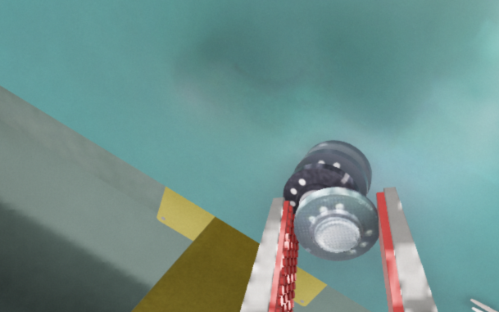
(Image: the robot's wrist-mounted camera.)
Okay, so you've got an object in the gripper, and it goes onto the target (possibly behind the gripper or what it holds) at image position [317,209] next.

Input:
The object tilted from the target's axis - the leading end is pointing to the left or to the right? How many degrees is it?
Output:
11 degrees left
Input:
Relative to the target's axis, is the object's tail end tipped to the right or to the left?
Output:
Right
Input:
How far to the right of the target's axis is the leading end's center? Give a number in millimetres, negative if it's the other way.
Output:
9.8
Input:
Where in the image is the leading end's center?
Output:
(336, 222)
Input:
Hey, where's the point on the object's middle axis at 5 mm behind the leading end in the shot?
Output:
(336, 229)
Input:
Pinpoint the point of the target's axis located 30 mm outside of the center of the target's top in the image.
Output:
(296, 254)
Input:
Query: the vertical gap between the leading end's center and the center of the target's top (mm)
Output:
3.9
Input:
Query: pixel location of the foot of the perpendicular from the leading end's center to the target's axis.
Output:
(315, 214)
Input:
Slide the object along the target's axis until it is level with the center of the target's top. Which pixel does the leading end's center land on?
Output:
(338, 217)
